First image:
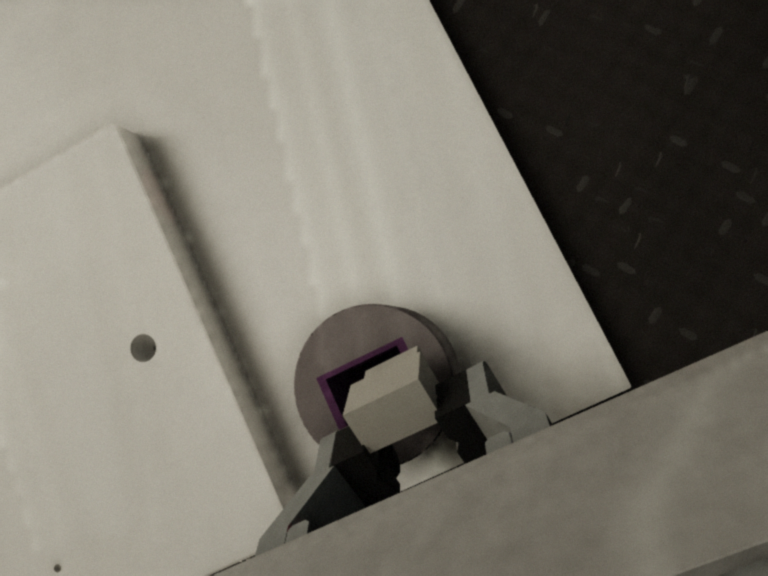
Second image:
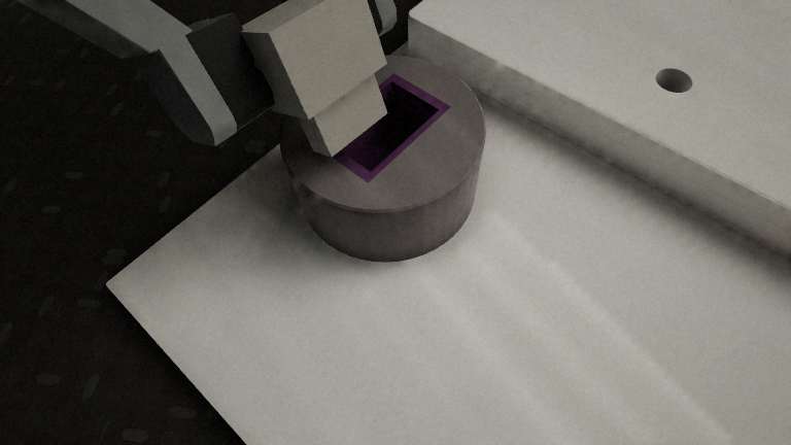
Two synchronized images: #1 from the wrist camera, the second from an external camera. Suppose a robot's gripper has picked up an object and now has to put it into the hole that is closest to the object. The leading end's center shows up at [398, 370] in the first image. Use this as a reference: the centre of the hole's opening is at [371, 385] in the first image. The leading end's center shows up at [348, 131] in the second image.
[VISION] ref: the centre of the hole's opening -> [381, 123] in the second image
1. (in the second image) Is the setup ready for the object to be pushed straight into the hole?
Not yet. Swing the object's tail end 12 degrees to the right and 20 degrees nearer to the camera, pivoting on its leading end. Move the object 7.5 mm to the right and 7.4 mm further from the camera. Then slide it straight in.
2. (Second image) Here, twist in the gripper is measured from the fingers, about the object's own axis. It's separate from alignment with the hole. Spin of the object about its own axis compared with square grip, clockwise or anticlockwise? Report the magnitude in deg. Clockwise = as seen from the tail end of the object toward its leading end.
0 degrees
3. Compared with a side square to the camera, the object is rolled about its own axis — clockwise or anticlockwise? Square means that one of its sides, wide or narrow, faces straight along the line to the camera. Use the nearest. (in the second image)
anticlockwise
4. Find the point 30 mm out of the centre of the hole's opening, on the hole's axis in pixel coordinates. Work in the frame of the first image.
[345, 396]
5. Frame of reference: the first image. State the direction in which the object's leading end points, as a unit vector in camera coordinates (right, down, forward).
[0.08, -0.33, 0.94]
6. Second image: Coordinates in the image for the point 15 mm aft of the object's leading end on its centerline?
[320, 63]
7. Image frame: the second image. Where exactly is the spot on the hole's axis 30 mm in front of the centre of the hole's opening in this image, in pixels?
[370, 5]
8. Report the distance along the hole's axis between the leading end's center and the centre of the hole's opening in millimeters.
7.1 mm
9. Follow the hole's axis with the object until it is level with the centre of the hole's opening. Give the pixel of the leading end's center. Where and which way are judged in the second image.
[352, 153]
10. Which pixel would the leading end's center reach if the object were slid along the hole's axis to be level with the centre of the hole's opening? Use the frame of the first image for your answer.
[402, 368]
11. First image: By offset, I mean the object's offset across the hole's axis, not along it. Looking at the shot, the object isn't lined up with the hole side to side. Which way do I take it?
Left
